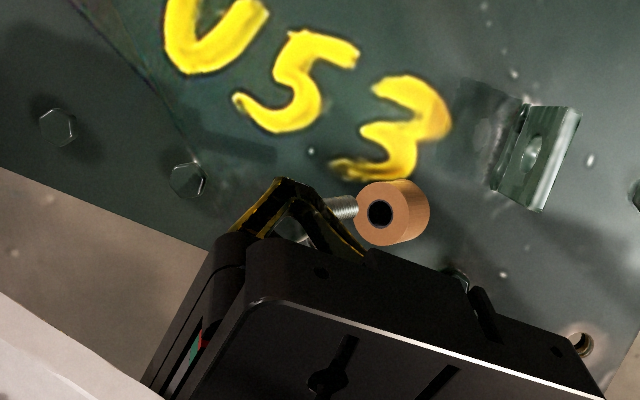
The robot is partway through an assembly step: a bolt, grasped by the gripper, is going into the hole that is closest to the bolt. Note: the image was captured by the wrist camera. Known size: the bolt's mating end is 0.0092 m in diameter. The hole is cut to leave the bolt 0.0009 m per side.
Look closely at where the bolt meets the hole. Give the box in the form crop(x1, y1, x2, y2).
crop(330, 150, 440, 260)
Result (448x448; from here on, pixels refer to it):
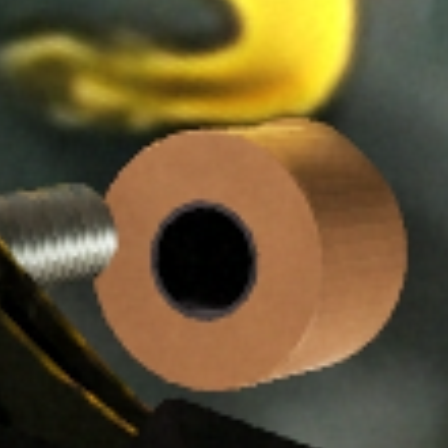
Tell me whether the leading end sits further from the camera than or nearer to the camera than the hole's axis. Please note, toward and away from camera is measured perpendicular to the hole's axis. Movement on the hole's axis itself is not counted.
Nearer
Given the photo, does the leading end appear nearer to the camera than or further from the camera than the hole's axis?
Nearer
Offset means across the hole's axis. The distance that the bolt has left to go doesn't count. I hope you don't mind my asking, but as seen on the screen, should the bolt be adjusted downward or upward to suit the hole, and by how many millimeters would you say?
Downward, 4.3 mm
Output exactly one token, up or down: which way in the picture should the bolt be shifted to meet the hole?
down
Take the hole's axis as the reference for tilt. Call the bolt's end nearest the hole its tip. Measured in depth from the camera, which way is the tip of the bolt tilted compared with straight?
Toward the camera
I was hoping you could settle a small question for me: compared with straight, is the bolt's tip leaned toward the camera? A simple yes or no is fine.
Yes
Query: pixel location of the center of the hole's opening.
(203, 260)
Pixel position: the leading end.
(79, 231)
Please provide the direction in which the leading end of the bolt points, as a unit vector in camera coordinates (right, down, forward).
[0.62, -0.09, 0.78]
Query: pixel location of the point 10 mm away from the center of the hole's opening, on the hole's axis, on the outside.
(157, 267)
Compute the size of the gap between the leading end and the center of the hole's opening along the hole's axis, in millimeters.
27.2 mm
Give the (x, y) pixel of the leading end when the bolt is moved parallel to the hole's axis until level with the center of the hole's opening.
(212, 218)
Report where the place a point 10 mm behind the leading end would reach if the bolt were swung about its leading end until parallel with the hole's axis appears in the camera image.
(23, 237)
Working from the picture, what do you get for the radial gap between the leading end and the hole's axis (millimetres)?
4.6 mm
